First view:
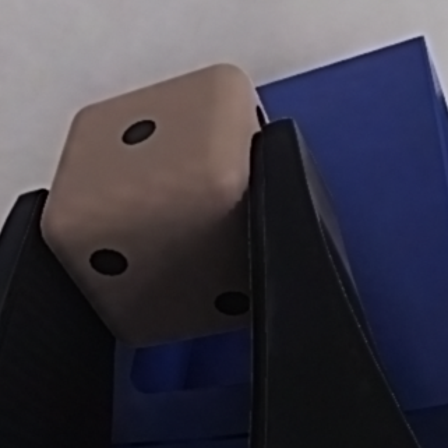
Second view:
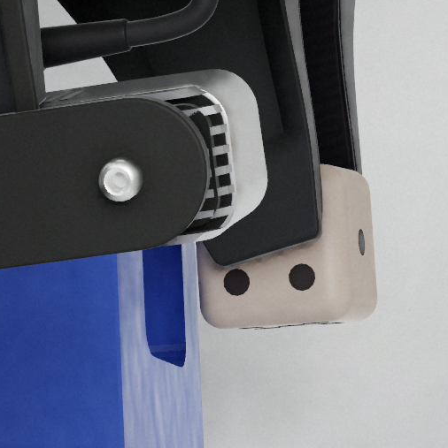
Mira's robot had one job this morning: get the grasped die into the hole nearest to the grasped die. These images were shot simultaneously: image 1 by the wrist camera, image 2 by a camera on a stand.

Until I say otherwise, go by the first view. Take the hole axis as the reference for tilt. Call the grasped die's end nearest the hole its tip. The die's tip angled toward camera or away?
away

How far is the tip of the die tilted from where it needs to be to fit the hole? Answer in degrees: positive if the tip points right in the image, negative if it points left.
-3°

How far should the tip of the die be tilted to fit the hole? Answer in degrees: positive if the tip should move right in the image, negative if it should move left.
+3°

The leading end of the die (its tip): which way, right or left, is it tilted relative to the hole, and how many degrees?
Left, 3°

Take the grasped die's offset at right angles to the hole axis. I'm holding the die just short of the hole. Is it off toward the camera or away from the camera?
It's off toward the camera.

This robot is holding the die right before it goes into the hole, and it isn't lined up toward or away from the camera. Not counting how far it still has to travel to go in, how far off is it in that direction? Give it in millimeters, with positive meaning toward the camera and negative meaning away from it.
+3 mm

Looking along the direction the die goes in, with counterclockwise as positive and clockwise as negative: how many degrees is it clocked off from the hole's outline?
5°

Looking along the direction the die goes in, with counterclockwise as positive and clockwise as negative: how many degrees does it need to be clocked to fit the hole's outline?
-5°

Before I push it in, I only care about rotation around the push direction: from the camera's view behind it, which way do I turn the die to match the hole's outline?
Clockwise

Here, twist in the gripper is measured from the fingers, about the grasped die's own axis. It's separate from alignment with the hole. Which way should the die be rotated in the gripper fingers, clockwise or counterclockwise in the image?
Clockwise

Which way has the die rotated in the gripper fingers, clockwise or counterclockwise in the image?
Counterclockwise
